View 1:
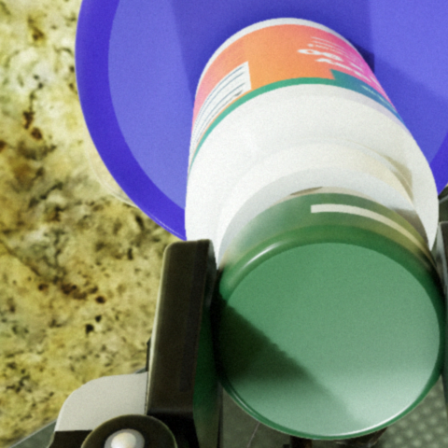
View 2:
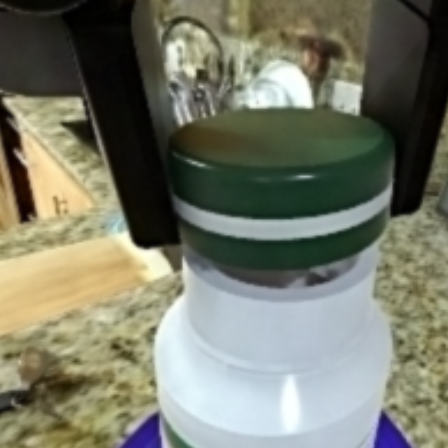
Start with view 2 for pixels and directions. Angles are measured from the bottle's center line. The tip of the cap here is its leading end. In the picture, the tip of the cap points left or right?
right
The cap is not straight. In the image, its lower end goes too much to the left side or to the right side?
right
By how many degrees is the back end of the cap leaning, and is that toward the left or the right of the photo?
4.8°, toward the left.
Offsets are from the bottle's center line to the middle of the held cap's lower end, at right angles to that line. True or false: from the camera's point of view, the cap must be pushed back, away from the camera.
True
